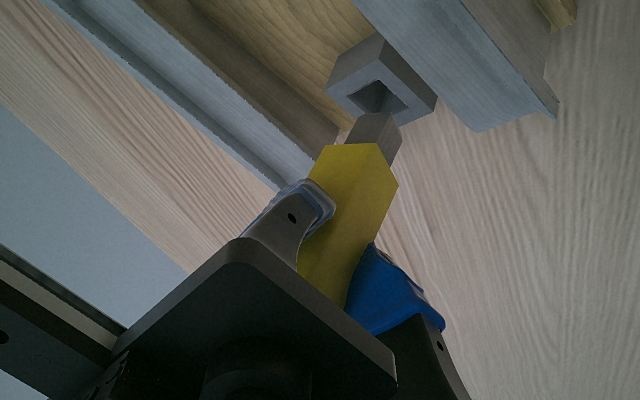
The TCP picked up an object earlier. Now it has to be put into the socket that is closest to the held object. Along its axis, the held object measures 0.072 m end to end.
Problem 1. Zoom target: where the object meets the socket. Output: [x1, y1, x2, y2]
[240, 90, 480, 330]
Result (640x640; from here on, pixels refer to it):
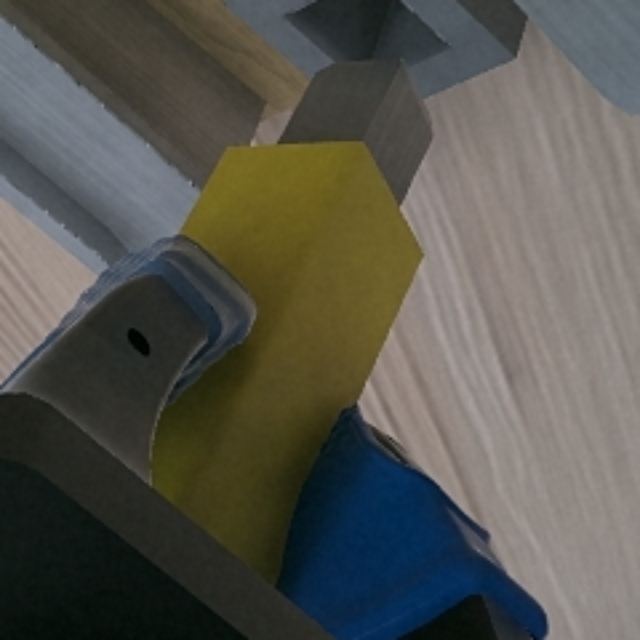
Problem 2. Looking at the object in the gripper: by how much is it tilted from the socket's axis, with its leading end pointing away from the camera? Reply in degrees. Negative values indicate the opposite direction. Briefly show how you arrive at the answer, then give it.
If it were straight, the object would be seen about 51° from end-on
It's seen about 49° from end-on
Its back end leans 51 - 49 = 2° toward the camera, so its leading end points away from the camera
So: +2
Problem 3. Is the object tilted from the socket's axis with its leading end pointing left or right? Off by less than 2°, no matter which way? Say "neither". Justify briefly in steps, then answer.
Leading end at [382, 88]
50 mm back along its center line: [218, 409]
If it were straight, that would be at [266, 435]
The difference has a component of 53.1 px left
At about 9.33 px/mm, that's 53.1 / 9.33 = 5.7 mm
Its back end leans asin(5.7 / 50) = 7° that way, so its leading end points right
So: Right
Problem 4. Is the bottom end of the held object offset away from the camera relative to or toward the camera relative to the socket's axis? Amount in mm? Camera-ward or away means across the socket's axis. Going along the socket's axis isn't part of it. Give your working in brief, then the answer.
Leading end at [382, 88], socket at [365, 31]
Gap along the axis ≈ 10.5 mm
Pushed straight in, it lands at [403, 26]
Its miss has a component of 16.0 px toward the camera
Scale that way ≈ 5.22 px/mm
Offset = 16.0 / 5.22 = 3.1 mm
So: Toward, 3.1 mm
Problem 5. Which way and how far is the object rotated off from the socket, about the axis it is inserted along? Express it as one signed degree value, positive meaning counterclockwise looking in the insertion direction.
-19°
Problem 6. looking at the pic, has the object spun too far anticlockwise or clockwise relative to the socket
clockwise
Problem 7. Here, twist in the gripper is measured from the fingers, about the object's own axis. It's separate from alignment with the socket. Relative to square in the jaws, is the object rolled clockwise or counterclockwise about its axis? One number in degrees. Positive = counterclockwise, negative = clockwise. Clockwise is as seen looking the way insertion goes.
-22
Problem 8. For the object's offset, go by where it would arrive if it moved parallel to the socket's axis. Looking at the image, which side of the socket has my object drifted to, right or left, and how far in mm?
Right, 4.4 mm
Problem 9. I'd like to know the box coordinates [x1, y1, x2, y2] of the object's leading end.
[328, 52, 436, 121]
